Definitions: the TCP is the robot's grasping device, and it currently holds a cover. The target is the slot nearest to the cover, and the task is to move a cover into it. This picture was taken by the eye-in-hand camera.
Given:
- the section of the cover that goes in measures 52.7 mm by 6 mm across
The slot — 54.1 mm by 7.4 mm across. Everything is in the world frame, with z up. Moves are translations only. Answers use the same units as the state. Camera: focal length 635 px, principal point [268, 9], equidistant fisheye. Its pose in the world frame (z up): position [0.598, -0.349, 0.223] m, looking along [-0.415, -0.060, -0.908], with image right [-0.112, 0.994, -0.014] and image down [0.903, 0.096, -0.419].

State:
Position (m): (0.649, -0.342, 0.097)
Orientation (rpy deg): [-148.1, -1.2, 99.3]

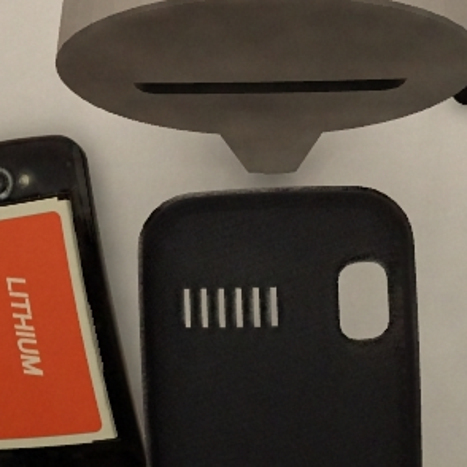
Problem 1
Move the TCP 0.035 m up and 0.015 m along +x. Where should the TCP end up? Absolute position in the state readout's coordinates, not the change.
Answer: (0.664, -0.342, 0.132)
